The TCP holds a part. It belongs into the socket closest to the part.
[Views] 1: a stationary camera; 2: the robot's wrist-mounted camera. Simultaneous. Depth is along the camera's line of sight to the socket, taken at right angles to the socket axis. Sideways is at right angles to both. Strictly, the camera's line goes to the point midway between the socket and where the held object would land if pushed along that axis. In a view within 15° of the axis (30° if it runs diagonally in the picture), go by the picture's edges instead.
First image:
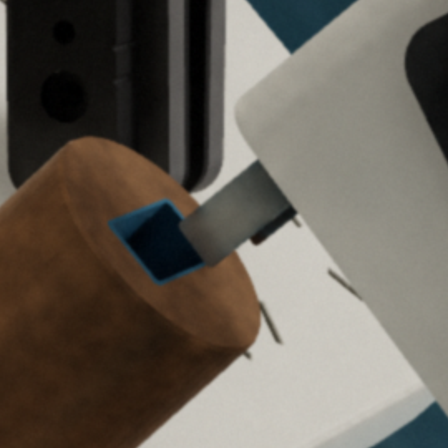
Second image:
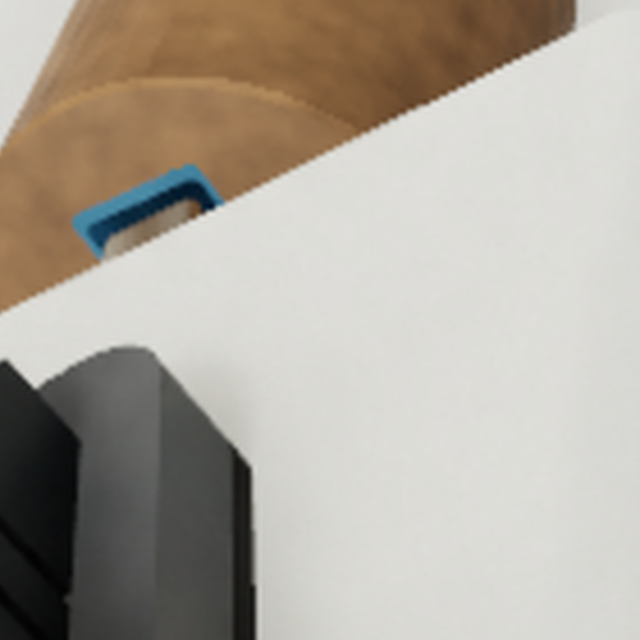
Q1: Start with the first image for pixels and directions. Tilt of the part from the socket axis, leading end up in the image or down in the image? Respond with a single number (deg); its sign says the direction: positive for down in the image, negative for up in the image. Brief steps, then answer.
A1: Leading end at (217, 235)
20 mm back along its center line: (343, 133)
If it were straight, that would be at (340, 124)
The difference has a component of 9.6 px down in the image
At about 9.01 px/mm, that's 9.6 / 9.01 = 1.1 mm
Its rear end leans asin(1.1 / 20) = 3° that way, so its leading end points up in the image
Final answer: -3

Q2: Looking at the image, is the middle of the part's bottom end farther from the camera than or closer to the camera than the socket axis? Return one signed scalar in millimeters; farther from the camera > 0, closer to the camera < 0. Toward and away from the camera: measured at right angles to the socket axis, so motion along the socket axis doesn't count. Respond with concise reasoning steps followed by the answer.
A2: The first image: leading end at (217, 235), socket at (163, 241)
The second image: leading end at (222, 303), socket at (219, 305)
Let g be the gap along the axis, d the offset away from the first image's camera, and s the offset downward in the first image
s ≈ 3.7 mm
In the first image it looks 4.9 mm out along the axis: 0.92 g + 0.4 d = 4.9
In the second image it looks 0.1 mm across the axis (right is positive): -0.87 d + 0.49 s = 0.1
Solving: g = 4.5 mm, d = 2.0 mm
Final answer: 2.0

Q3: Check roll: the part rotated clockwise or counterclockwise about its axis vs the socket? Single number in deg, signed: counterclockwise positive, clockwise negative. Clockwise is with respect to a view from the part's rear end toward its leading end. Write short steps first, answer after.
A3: Across its leading end, its midline runs from (200, 213) to (233, 258)
Matched to the socket, that would run from (200, 213) to (233, 258)
So it's rolled about 0°
Final answer: 0

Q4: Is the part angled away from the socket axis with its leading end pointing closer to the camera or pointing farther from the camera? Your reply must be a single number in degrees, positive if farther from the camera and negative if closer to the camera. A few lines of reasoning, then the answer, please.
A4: If it were straight, the part would be seen about 67° from end-on
It's seen about 64° from end-on
Its rear end leans 67 - 64 = 3° closer to the camera, so its leading end points farther from the camera
Final answer: 3
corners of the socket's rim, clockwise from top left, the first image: (111, 223), (167, 201), (213, 258), (158, 281)
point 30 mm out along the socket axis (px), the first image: (347, 72)
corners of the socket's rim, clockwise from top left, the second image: (82, 228), (196, 176), (353, 382), (240, 427)
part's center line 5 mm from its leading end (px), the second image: (208, 358)
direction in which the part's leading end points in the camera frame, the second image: [0.14, -0.68, 0.72]
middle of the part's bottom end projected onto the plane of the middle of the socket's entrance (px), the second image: (241, 255)
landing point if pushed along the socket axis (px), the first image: (189, 260)
